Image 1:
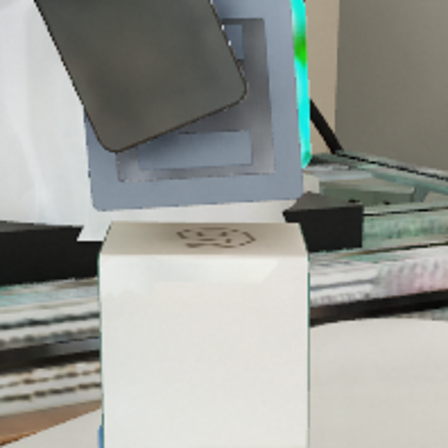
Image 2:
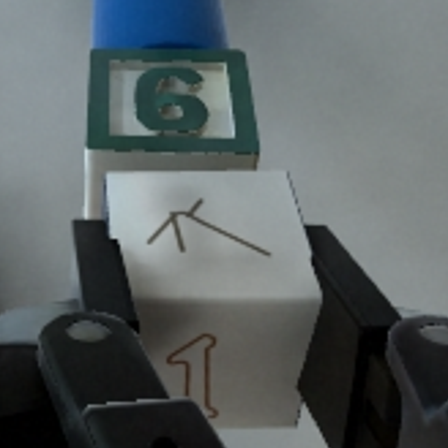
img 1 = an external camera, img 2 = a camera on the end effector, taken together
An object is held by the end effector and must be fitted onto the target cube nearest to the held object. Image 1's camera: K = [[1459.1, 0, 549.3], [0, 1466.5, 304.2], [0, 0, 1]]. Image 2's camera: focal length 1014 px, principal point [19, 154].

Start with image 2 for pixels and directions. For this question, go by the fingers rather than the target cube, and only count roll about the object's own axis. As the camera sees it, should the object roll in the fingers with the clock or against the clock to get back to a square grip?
with the clock
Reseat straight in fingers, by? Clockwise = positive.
+2°
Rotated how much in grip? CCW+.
+2°
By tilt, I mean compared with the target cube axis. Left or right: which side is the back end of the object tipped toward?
Right
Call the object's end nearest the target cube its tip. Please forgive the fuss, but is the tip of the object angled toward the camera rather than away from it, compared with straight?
No
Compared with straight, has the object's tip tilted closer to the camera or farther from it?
Farther from the camera.
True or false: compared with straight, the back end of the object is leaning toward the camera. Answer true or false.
true
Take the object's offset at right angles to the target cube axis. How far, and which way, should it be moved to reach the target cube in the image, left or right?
3.3 mm left
